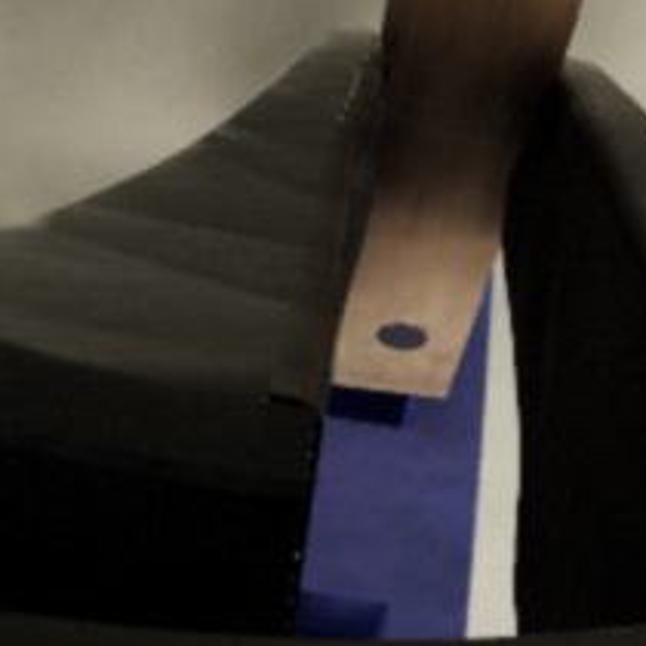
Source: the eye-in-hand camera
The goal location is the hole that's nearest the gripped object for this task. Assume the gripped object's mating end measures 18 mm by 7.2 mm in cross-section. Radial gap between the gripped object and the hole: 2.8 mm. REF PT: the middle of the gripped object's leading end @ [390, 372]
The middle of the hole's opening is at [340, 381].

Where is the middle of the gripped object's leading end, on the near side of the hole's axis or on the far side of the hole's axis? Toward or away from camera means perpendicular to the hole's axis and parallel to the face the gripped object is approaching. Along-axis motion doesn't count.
far side
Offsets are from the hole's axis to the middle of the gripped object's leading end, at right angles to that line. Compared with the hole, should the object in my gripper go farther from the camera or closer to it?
It should go closer to the camera.
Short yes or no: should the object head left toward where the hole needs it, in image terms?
Yes
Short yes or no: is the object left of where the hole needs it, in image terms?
No
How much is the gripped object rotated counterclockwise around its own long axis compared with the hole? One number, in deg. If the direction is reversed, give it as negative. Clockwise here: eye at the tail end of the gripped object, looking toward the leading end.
2
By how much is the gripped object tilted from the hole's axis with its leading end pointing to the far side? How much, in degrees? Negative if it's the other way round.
0
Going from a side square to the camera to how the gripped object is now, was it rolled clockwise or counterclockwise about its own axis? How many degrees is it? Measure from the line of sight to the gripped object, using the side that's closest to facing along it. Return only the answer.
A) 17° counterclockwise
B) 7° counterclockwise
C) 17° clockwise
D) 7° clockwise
B
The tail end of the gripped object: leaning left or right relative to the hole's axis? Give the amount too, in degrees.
0°
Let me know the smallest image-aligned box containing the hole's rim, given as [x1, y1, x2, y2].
[258, 334, 419, 429]
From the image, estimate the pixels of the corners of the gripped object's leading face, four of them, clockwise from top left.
[335, 344], [448, 359], [445, 399], [330, 384]
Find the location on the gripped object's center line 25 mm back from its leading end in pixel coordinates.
[411, 283]
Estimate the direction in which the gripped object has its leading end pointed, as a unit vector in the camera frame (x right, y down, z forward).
[-0.12, 0.71, 0.69]
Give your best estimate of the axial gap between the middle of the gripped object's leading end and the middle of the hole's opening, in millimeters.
2
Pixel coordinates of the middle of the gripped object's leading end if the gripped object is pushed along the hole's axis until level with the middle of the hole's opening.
[388, 378]
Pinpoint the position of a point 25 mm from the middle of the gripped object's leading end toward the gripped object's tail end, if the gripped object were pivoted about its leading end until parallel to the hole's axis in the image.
[410, 282]
